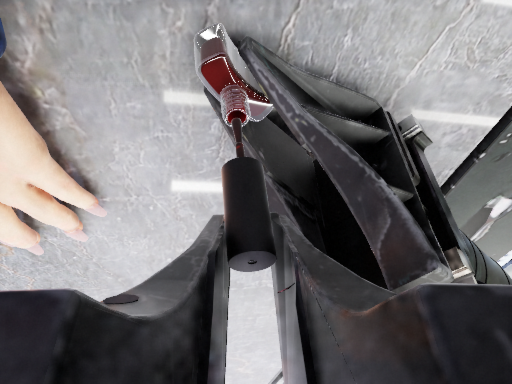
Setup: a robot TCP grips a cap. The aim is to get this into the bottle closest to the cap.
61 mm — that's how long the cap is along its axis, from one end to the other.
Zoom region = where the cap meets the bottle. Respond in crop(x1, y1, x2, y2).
crop(180, 110, 290, 220)
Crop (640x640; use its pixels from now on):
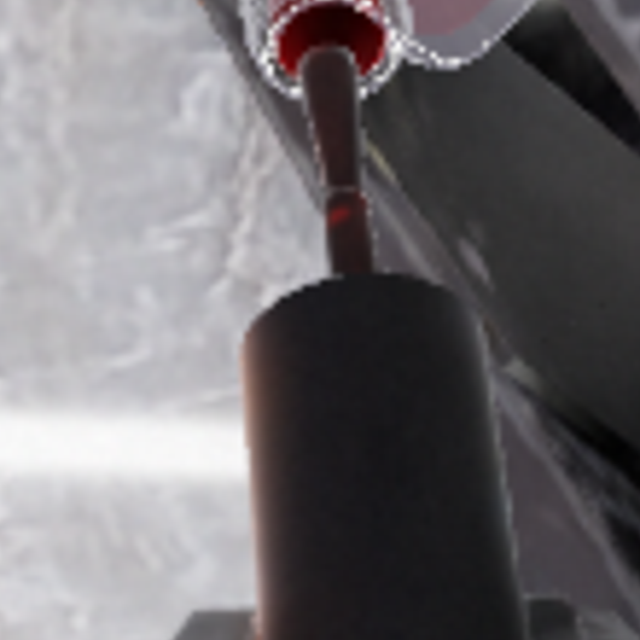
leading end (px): (327,58)
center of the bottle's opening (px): (330,45)
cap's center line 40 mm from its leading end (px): (381,555)
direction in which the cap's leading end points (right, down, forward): [-0.11, -0.81, 0.57]
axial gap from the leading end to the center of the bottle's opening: 6.7 mm
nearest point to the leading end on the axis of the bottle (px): (337,111)
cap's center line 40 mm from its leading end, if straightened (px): (378,532)

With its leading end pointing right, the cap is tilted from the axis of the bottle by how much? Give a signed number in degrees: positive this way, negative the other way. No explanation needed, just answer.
0

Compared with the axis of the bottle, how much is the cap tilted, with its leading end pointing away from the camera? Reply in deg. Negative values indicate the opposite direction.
-3

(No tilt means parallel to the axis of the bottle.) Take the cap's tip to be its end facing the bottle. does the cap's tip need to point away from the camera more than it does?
yes

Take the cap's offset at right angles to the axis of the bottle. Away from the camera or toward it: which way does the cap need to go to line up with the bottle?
away

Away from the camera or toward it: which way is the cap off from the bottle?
toward

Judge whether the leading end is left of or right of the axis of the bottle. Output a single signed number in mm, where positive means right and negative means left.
-0.3
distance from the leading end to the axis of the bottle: 4.8 mm
